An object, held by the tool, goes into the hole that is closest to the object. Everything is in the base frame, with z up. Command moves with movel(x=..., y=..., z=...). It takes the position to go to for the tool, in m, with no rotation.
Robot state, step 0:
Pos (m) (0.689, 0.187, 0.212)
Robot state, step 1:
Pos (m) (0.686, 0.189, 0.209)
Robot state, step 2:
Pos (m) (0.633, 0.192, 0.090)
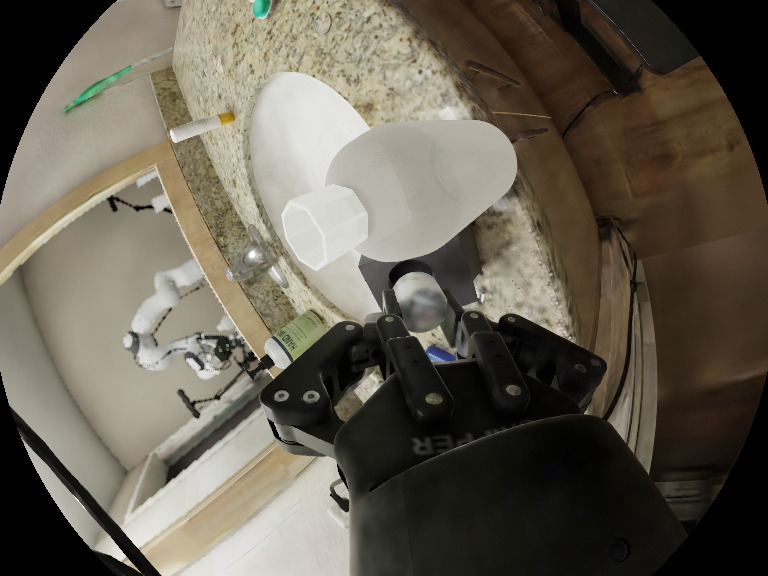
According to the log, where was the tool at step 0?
(0.689, 0.187, 0.212)
